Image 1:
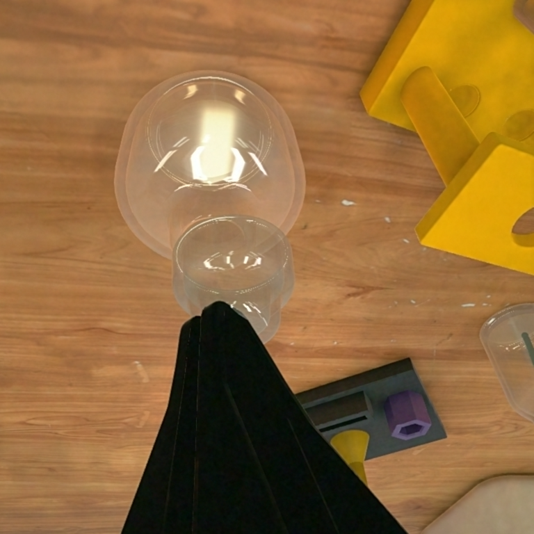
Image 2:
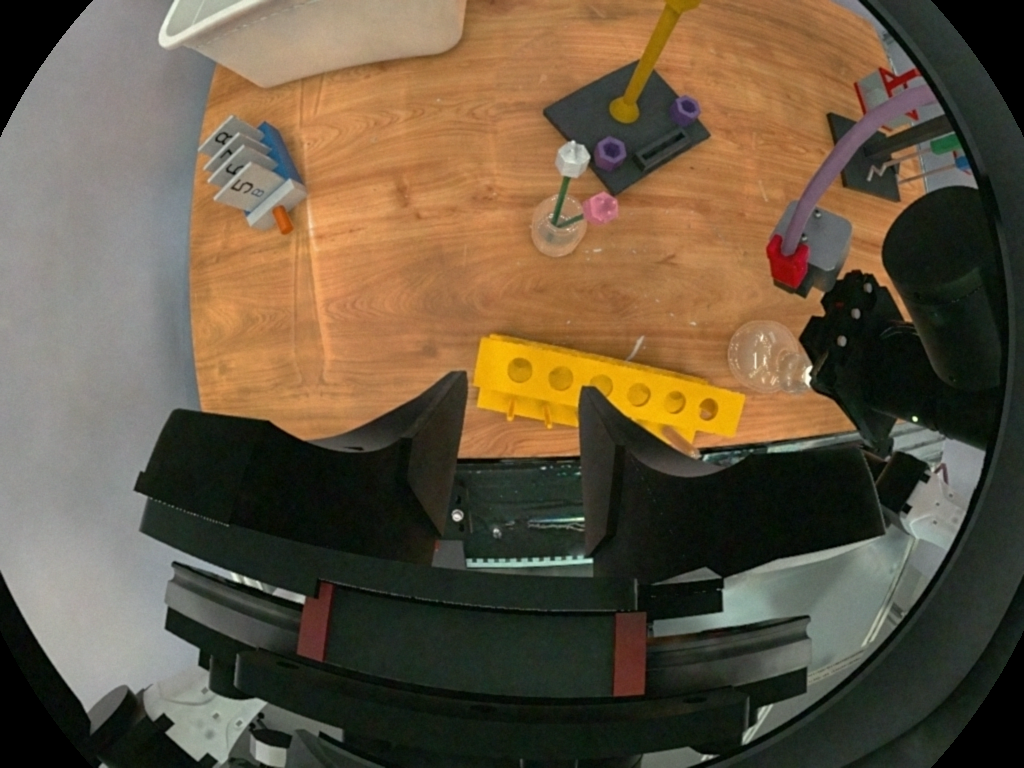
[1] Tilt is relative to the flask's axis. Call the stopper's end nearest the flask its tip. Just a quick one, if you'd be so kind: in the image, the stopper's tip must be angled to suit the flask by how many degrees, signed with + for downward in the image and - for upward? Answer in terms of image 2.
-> -3°

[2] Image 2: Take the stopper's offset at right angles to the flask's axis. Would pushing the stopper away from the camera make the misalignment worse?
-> No

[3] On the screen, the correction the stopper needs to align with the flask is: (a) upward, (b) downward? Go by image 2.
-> (a) upward

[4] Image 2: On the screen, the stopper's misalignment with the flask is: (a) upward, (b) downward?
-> (b) downward
